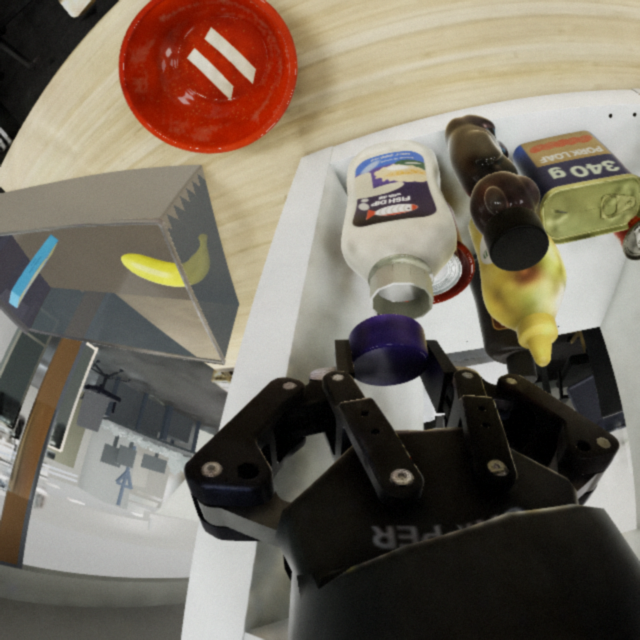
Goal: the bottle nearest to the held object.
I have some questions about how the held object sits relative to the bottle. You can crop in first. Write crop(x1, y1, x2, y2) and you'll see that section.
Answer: crop(310, 240, 490, 420)
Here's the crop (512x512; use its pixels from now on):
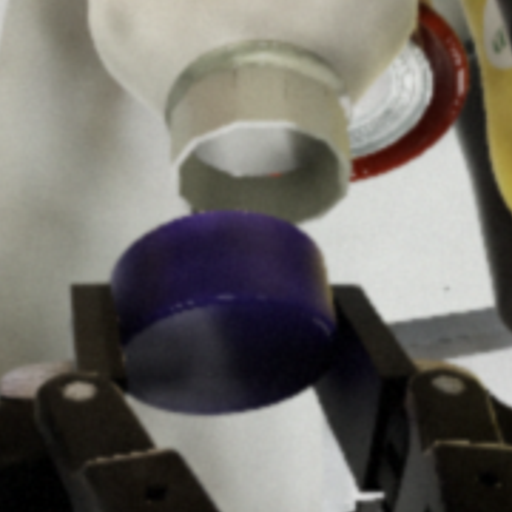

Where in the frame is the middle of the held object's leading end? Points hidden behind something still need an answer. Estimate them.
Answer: (215, 280)

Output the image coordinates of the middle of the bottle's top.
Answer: (260, 181)

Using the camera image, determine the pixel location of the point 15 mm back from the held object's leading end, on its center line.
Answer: (223, 351)

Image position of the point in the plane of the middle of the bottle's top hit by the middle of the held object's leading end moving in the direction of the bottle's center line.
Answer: (216, 182)

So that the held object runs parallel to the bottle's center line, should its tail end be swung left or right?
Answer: left

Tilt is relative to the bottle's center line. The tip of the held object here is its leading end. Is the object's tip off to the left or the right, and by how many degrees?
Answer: The left, 6°

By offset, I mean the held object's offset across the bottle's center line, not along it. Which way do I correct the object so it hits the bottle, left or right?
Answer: right

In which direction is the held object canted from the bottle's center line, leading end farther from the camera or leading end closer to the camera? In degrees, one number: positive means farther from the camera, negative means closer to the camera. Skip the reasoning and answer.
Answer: 3
